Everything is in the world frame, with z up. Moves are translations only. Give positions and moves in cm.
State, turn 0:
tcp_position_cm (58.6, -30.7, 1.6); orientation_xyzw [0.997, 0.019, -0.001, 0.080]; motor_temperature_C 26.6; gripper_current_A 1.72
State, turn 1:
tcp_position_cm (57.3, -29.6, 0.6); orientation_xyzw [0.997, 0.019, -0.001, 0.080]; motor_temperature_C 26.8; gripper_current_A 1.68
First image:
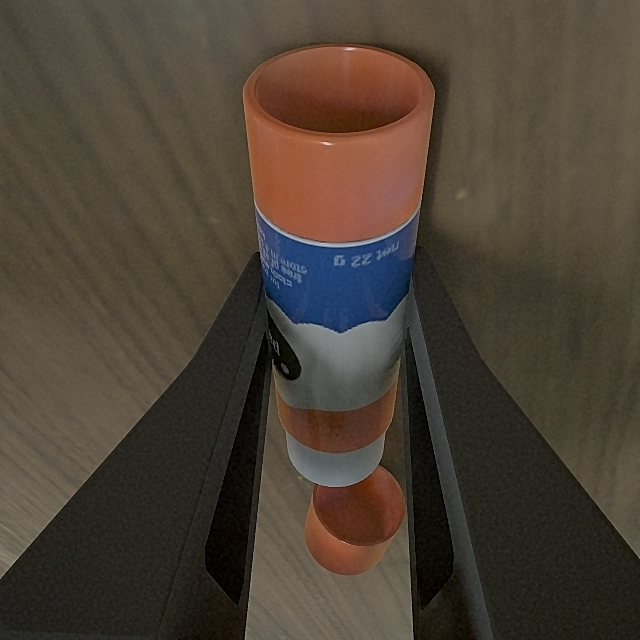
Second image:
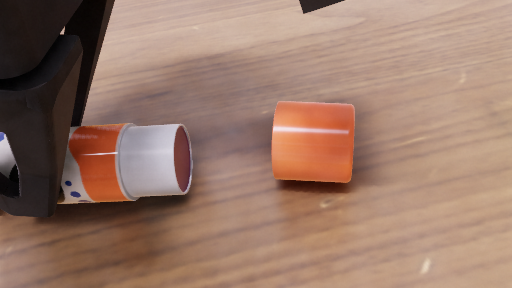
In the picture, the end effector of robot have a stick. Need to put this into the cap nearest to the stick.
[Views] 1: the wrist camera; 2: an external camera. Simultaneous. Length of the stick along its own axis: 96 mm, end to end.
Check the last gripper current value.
1.68 A
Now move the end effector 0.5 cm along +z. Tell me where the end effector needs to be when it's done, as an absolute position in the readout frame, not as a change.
(57.3, -29.6, 1.1)
